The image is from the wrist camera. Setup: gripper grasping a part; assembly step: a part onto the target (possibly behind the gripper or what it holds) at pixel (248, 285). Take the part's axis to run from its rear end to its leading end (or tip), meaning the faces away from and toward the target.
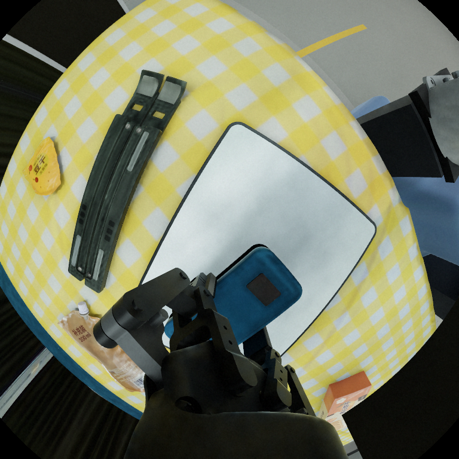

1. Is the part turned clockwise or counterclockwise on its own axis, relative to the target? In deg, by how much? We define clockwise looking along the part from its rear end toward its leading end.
Clockwise, 17°

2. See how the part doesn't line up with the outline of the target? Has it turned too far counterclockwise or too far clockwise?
clockwise

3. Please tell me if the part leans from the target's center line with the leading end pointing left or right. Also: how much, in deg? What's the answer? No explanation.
Left, 1°

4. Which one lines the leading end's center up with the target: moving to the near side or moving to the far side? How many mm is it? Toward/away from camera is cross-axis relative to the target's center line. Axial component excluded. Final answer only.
Far side, 16.4 mm

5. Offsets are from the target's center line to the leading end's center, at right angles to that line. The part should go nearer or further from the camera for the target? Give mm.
Further, 16.4 mm.

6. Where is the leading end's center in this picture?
(230, 303)

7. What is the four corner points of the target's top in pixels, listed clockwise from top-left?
(233, 116), (380, 227), (253, 382), (121, 322)

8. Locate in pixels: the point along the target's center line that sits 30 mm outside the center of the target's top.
(250, 298)

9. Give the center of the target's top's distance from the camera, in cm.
24.4 cm

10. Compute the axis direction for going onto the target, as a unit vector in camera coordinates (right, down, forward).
[-0.01, -0.20, 0.98]

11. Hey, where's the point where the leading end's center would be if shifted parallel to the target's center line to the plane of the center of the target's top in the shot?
(229, 275)

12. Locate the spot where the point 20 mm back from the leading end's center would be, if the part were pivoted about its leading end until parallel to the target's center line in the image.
(230, 316)
